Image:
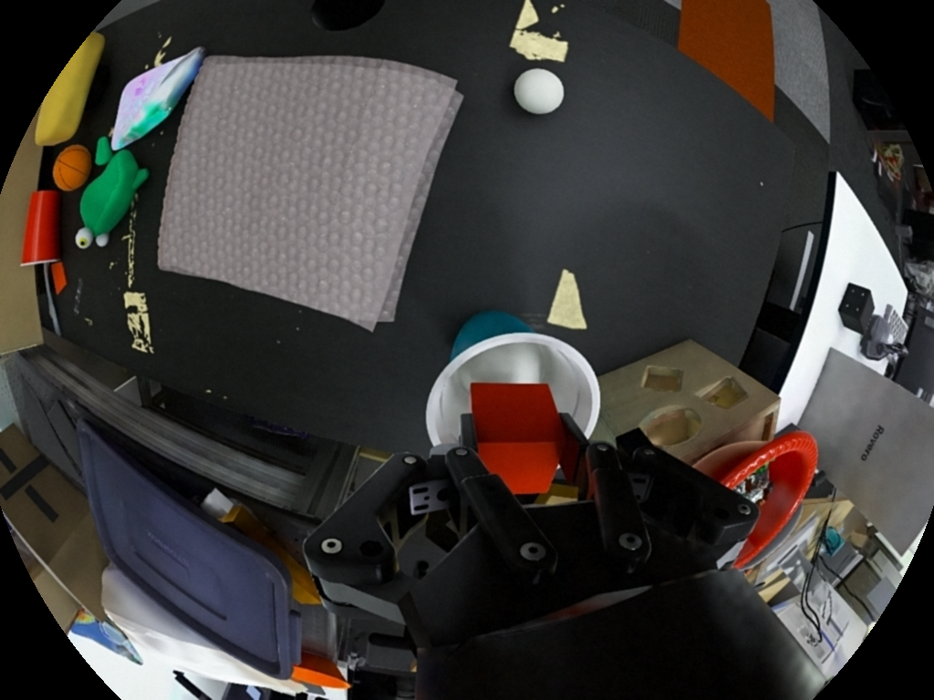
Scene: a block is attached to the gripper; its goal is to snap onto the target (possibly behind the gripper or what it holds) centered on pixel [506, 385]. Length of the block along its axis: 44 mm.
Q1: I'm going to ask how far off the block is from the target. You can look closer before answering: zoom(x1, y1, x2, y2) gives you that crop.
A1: zoom(420, 330, 590, 500)
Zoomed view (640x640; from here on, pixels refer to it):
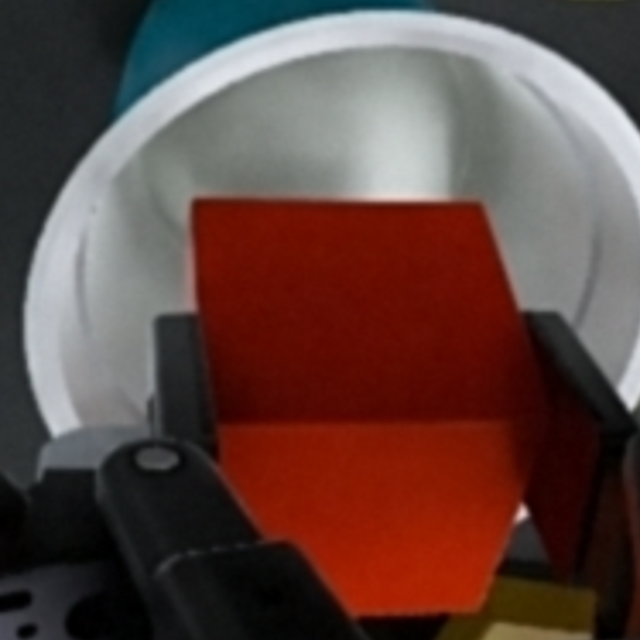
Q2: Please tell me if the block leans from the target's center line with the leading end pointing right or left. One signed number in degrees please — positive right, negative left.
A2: 5
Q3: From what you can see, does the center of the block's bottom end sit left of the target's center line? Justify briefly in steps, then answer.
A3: Leading end at [322, 306], target at [327, 208]
Gap along the axis ≈ 31.4 mm
Pushed straight on, it lands at [296, 215]
Its miss has a component of 31.7 px left
Scale that way ≈ 5.61 px/mm
Offset = 31.7 / 5.61 = 5.7 mm
So: Yes
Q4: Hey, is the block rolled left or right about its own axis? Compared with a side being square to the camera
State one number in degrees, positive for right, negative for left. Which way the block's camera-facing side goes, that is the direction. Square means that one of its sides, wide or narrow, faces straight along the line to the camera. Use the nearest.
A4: 14
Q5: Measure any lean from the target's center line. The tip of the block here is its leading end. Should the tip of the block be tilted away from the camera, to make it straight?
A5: Yes
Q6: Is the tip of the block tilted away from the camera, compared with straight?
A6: No
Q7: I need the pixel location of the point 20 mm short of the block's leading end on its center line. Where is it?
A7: [337, 400]
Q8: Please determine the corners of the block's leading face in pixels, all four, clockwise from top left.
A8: [190, 194], [484, 199], [432, 399], [174, 399]
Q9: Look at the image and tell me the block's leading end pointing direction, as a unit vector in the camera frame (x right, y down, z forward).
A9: [-0.03, -0.55, 0.84]
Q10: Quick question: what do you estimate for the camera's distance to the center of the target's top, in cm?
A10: 22.8 cm
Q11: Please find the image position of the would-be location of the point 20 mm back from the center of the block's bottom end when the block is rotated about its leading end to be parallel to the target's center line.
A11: [342, 378]
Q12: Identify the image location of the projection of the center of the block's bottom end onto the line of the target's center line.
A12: [357, 298]
